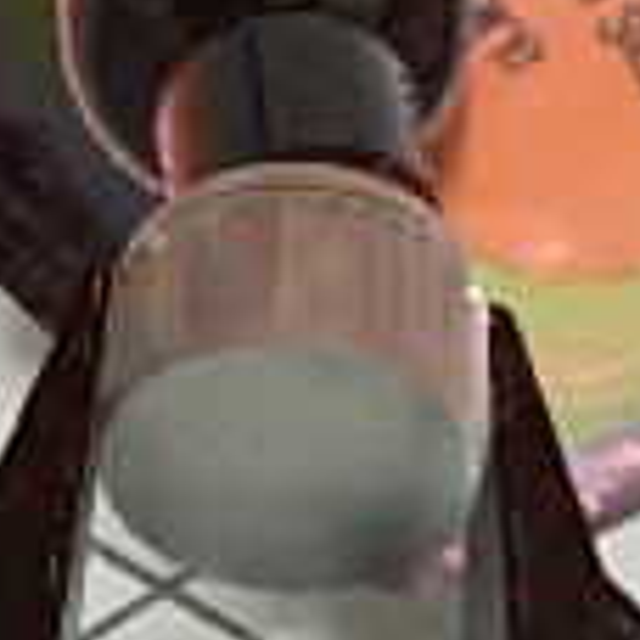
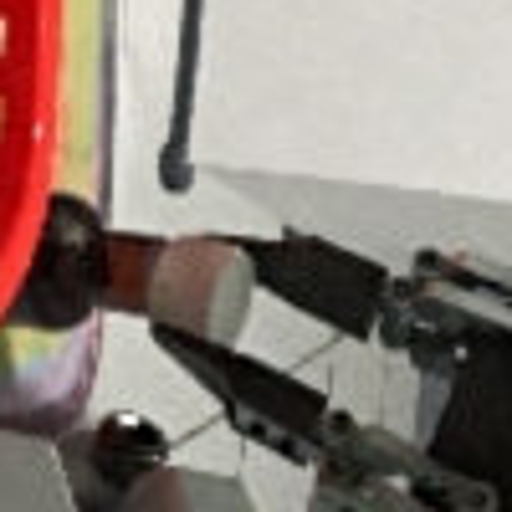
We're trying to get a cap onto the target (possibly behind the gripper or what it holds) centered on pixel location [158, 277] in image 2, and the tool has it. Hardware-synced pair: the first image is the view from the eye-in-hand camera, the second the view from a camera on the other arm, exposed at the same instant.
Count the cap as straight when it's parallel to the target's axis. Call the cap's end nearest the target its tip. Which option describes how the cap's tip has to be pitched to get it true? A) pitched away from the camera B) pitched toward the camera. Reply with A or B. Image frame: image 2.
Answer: B
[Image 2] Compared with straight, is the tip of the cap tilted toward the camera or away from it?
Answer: The tip is tilted 4° away from the camera.
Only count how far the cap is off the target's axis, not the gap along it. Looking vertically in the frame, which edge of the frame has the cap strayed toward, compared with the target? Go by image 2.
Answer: The bottom edge
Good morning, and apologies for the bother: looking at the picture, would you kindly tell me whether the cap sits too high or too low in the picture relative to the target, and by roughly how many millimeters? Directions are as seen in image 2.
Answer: Too low, by 1.7 mm
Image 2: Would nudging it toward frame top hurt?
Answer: No
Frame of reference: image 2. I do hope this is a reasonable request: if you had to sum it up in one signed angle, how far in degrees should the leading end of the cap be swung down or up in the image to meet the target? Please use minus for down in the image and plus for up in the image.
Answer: -8°
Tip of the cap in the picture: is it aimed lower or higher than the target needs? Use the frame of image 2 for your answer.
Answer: higher
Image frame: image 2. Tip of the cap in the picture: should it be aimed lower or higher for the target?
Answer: lower
